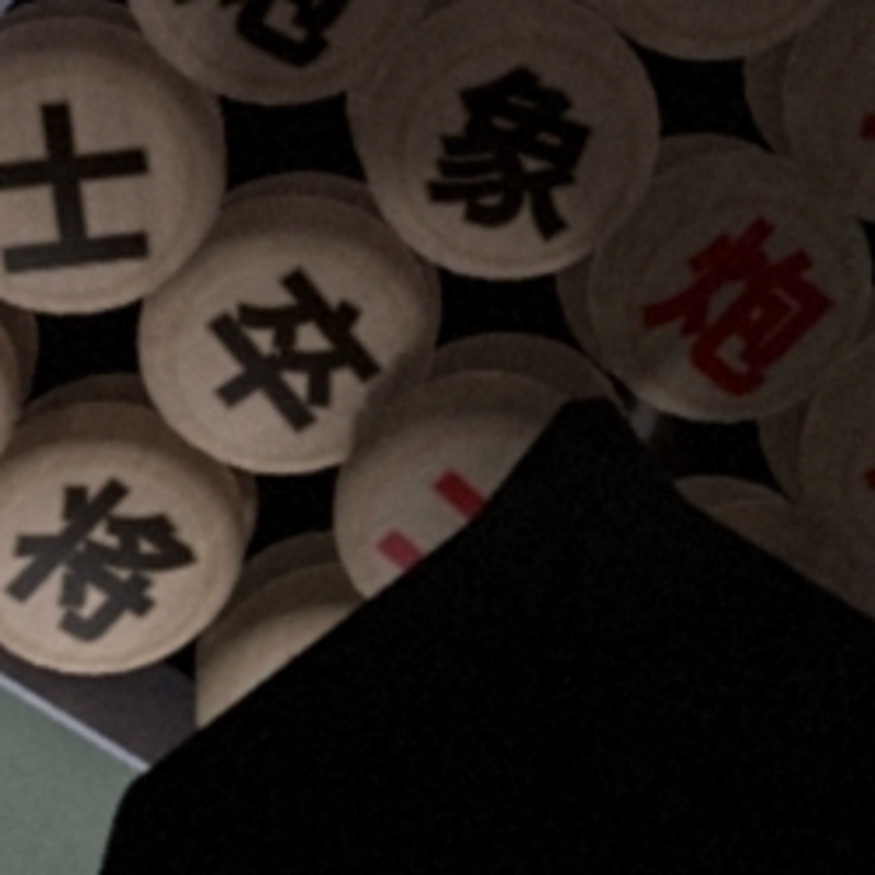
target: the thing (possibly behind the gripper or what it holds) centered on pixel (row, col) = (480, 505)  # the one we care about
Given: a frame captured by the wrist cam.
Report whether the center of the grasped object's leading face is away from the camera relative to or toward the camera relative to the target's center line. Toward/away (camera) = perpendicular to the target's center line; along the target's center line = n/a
toward

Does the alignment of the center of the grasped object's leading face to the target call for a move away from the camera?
yes

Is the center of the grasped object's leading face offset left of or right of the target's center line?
left

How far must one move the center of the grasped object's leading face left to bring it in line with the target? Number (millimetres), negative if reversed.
-2

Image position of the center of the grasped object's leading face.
(480, 485)

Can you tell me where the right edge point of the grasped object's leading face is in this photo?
(613, 455)

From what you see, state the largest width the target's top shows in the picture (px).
255 px

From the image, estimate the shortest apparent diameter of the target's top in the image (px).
217 px

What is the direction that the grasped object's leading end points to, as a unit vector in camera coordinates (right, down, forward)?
[-0.05, -0.30, 0.95]

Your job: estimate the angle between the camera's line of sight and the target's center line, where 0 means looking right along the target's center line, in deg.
33.0°

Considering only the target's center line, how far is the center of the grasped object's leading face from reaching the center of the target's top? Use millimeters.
8 mm

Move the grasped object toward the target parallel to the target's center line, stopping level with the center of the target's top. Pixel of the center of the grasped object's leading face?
(468, 439)

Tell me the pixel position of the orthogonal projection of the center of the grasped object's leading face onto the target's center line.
(518, 528)
